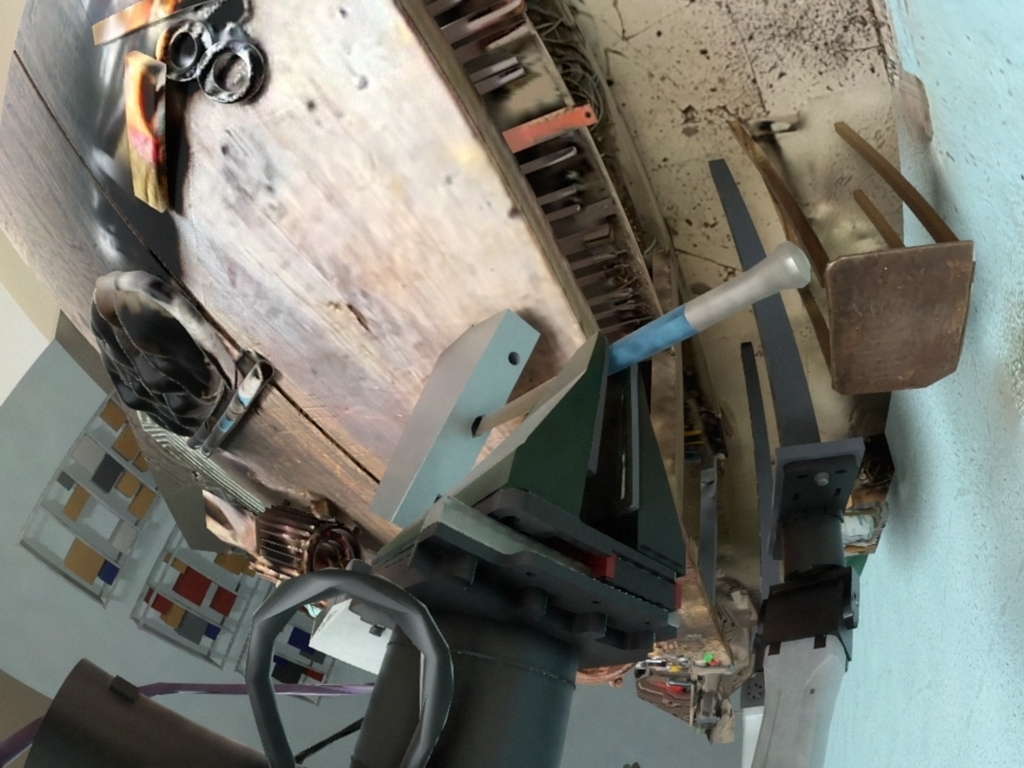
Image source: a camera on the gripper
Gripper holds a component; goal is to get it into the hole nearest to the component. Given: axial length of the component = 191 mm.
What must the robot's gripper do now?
Swing the component's back end 10° toward the bottom of the picture, pivoting on its leading end. Shift the component 1.8 mm further from the camera. Then push it straight in.
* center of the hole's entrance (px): [478, 426]
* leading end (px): [478, 427]
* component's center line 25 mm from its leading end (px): [500, 416]
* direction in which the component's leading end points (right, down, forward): [-0.50, 0.30, 0.81]
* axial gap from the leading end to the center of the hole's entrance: 3.2 mm
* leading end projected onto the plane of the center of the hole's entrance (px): [476, 427]
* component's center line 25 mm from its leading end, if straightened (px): [501, 424]
